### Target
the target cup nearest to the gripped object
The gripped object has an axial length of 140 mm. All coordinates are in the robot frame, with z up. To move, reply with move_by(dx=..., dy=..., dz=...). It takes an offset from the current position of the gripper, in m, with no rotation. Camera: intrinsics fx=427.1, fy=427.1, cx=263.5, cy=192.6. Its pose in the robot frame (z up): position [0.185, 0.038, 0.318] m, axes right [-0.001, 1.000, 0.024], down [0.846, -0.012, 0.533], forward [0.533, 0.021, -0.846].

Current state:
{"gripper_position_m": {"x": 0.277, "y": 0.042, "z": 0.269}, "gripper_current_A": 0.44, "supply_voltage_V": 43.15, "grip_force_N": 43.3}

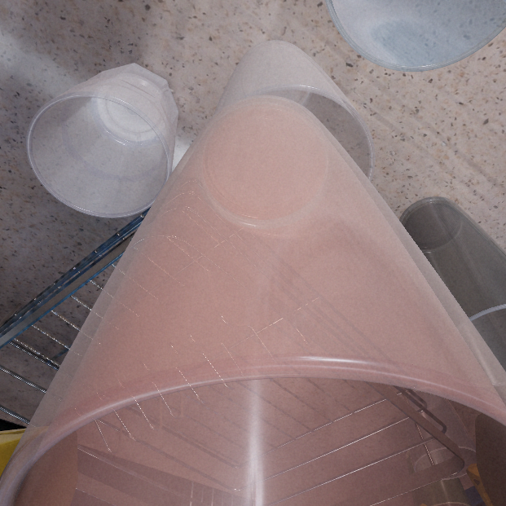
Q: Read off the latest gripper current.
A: 0.44 A
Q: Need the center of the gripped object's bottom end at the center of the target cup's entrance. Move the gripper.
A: move_by(dx=0.012, dy=0.012, dz=-0.012)
